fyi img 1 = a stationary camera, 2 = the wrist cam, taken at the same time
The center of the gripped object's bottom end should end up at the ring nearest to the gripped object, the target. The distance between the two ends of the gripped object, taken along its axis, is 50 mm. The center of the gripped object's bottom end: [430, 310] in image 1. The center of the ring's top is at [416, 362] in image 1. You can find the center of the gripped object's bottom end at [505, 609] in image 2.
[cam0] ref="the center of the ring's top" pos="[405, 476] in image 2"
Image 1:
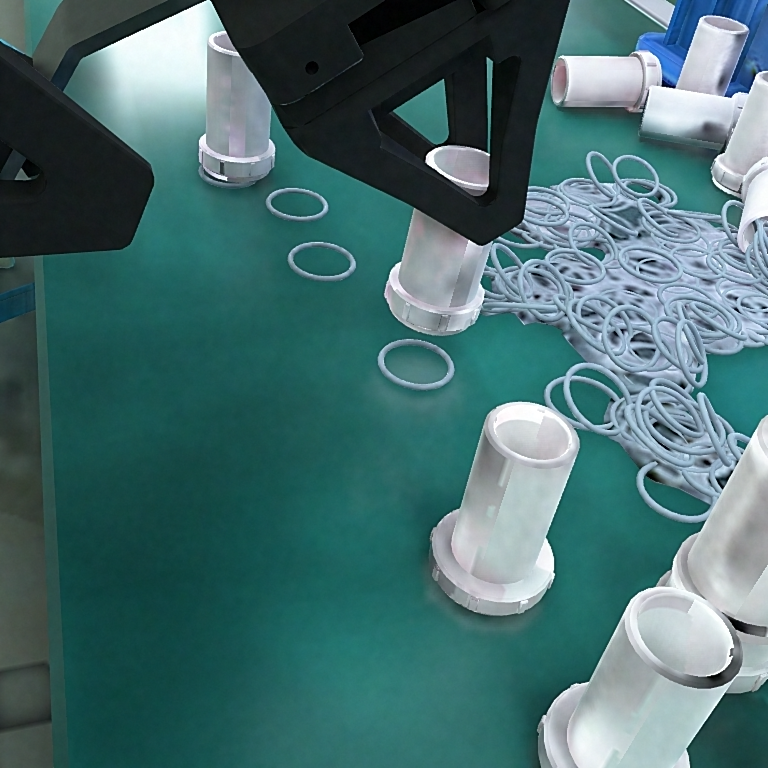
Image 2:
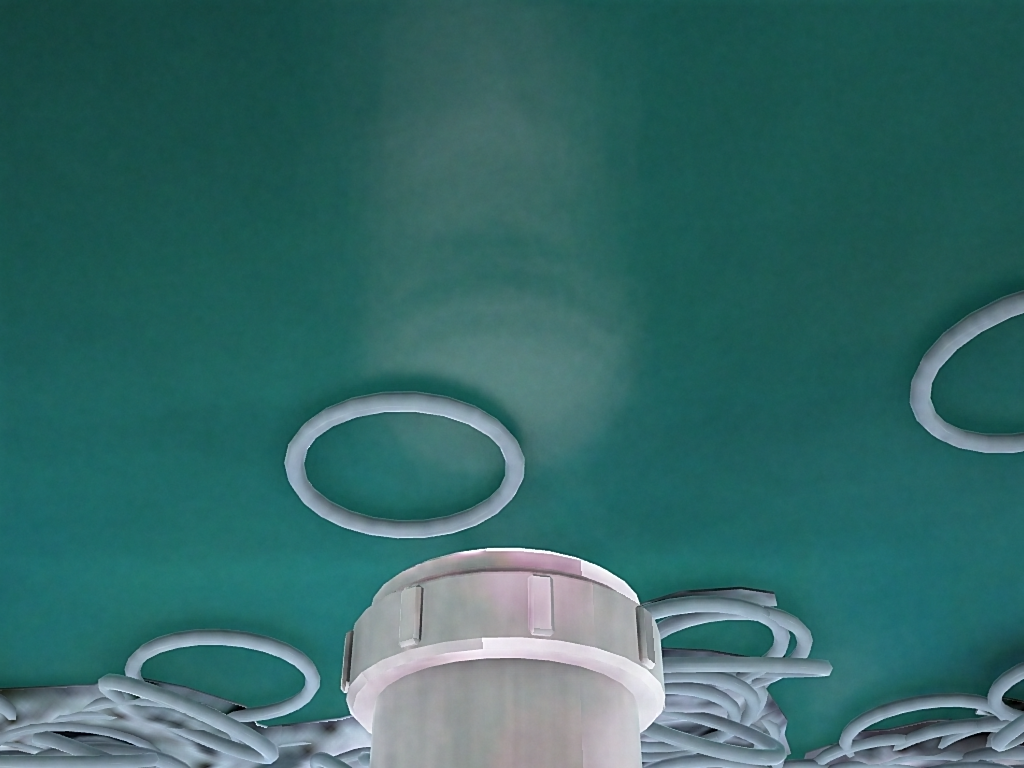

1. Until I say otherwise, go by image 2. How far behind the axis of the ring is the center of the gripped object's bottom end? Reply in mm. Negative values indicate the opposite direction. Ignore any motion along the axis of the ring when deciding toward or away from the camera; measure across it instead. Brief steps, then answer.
Image 2: leading end at [505, 609], ring at [405, 476]
Image 1: leading end at [430, 310], ring at [416, 362]
Let g be the gap along the axis, d the offset away from image 2's camera, and s the offset to the right in image 2
s ≈ 10.1 mm
In image 2 it looks 12.9 mm out along the axis: 0.82 g + 0.57 d - 0.03 s = 12.9
In image 1 it looks 0.9 mm across the axis (right is positive): 0.9 d - 0.44 s = 0.9
Solving: g = 12.0 mm, d = 5.9 mm
=> +5.9

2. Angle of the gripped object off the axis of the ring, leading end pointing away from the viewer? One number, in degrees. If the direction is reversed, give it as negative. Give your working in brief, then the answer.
If it were straight, the gripped object would be seen about 61° from end-on
It's seen about 64° from end-on
Its back end leans 64 - 61 = 3° away from the viewer, so its leading end points toward the viewer
=> -3
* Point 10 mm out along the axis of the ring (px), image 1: [421, 336]
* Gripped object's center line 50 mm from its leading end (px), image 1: [469, 166]
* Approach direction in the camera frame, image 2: [-0.03, -0.77, 0.64]
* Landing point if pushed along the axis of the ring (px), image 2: [502, 508]
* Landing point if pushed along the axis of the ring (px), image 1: [423, 341]

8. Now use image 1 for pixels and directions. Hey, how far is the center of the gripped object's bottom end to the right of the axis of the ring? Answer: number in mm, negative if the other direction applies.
+0.9
